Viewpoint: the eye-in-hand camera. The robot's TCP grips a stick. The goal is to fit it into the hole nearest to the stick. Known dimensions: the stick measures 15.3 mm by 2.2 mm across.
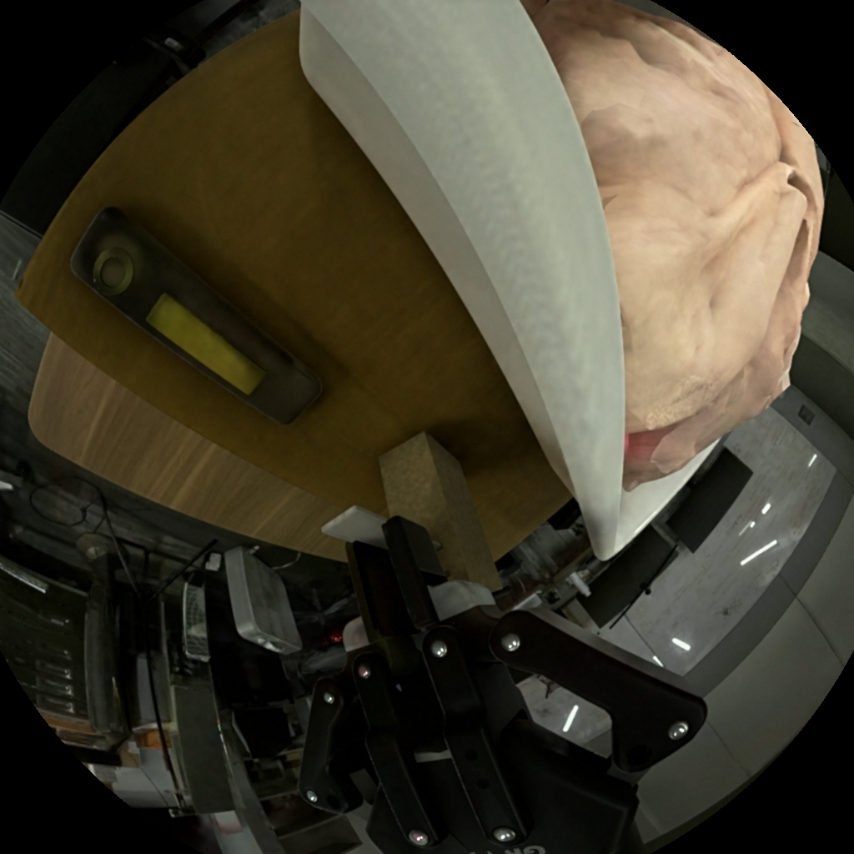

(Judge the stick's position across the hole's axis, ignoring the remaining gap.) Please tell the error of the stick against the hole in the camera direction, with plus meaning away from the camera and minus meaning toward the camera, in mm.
-3 mm
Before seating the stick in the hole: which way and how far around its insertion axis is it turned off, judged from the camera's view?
counterclockwise 7°
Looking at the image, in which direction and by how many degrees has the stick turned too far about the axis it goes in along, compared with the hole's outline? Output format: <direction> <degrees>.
counterclockwise 7
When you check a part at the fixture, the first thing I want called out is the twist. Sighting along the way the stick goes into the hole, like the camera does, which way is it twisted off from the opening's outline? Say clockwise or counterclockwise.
counterclockwise
